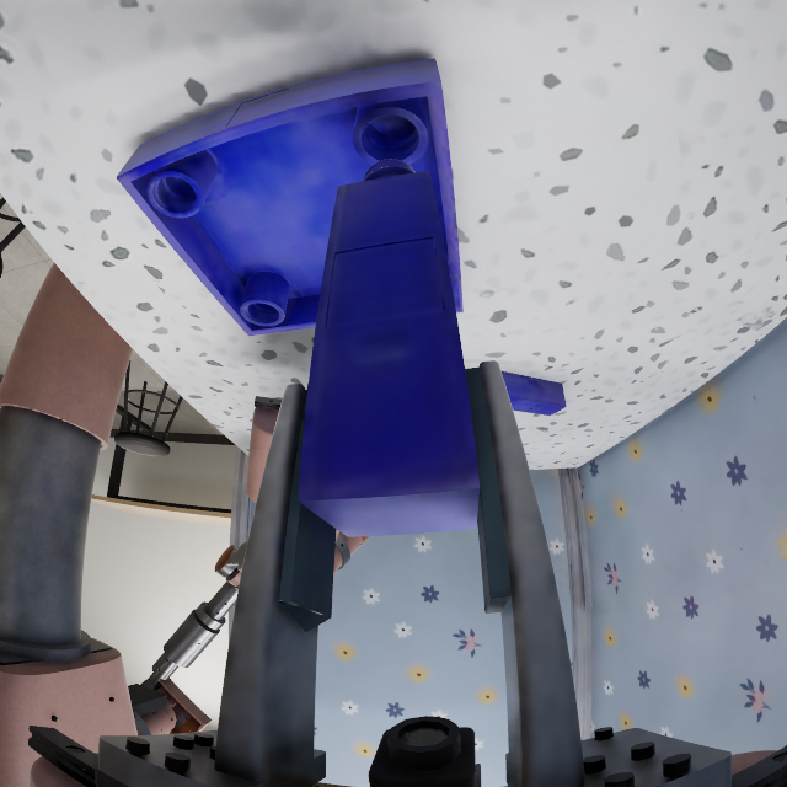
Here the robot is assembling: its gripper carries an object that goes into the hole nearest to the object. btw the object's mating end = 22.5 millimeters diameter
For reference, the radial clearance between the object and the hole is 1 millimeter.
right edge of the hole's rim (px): (419, 140)

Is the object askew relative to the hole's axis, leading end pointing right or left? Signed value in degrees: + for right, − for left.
-1

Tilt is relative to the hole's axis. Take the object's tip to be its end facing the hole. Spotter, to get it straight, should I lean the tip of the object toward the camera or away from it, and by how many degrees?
Toward the camera, 8°

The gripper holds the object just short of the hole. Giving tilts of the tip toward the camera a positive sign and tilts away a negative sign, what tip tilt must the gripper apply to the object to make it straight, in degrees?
+8°

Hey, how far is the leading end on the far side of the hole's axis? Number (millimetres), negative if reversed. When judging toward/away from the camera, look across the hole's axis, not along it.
3.6

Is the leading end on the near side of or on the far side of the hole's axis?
far side
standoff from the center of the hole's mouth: 27.9 mm
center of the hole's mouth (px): (390, 139)
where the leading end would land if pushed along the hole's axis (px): (391, 145)
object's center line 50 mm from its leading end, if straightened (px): (388, 274)
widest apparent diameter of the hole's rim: 58 px
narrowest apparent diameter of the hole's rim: 47 px
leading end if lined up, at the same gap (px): (389, 173)
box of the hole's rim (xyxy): [361, 114, 419, 162]
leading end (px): (390, 180)
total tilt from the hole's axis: 8 degrees
